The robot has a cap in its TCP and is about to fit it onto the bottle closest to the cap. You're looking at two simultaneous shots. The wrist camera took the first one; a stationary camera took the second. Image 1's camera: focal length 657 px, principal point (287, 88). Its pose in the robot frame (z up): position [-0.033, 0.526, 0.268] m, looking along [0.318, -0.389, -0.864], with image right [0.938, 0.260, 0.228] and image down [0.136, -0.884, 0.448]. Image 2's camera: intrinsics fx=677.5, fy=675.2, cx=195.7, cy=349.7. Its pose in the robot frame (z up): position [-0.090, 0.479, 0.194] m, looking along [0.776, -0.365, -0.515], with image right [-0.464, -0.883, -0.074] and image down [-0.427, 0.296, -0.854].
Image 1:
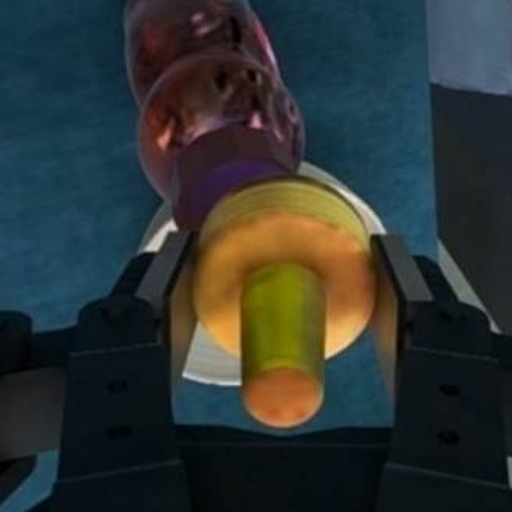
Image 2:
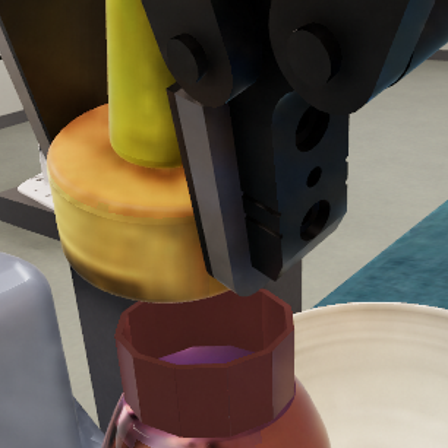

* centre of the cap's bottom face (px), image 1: (284, 245)
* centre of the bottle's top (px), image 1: (241, 211)
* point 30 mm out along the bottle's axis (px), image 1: (263, 293)
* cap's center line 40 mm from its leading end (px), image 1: (282, 366)
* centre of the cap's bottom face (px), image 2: (170, 236)
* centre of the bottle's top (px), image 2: (204, 320)
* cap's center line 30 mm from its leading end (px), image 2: (162, 82)
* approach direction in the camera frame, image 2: [0.07, 0.85, 0.51]
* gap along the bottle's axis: 15.7 mm
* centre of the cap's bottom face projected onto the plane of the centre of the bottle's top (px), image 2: (177, 308)
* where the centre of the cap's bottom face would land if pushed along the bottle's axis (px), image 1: (270, 207)
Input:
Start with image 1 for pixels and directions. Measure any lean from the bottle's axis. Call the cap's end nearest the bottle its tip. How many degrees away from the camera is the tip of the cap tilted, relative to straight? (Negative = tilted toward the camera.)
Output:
11°
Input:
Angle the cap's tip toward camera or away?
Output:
toward
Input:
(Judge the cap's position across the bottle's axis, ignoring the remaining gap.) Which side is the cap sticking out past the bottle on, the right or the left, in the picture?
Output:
right
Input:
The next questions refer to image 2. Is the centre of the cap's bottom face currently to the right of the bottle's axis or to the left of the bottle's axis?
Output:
left
